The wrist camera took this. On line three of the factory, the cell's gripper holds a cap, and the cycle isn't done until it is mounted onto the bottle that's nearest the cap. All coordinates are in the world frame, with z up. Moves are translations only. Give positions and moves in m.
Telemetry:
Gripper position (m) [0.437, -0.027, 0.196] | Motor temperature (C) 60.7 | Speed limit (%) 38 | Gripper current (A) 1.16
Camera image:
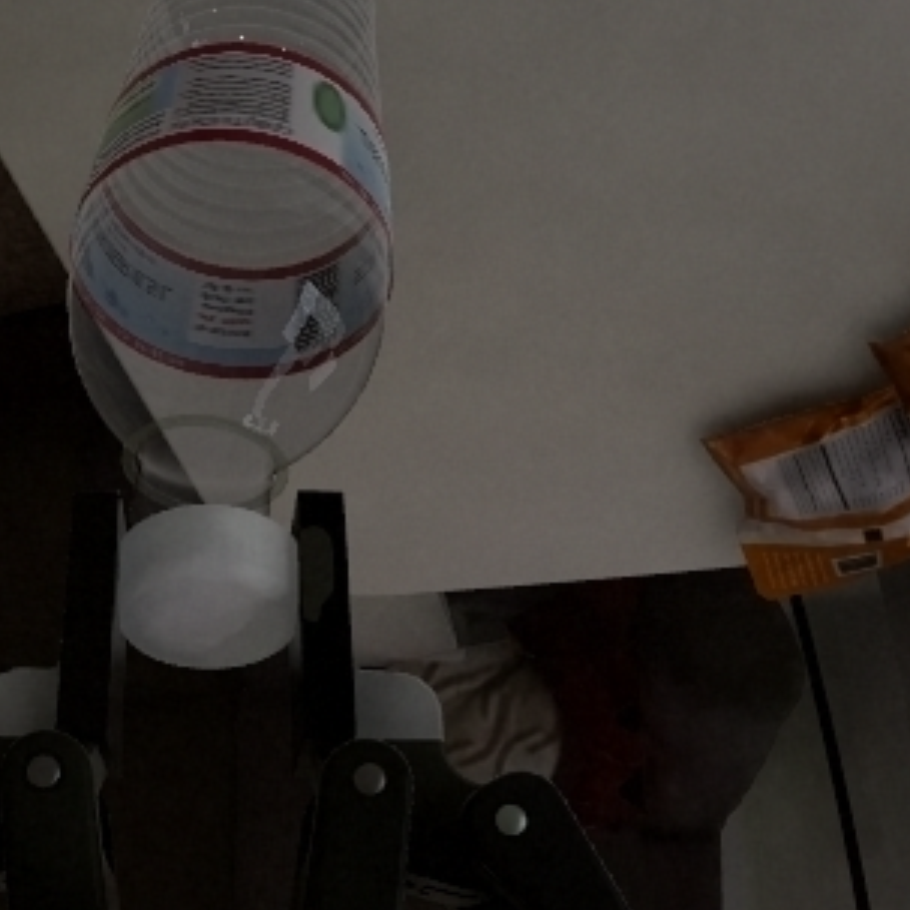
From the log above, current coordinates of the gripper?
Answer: [0.437, -0.027, 0.196]

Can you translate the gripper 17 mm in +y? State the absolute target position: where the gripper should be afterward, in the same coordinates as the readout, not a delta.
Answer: [0.437, -0.010, 0.196]

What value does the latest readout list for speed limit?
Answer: 38%

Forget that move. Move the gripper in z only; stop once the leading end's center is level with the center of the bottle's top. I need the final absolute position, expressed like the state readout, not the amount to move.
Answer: [0.437, -0.027, 0.187]
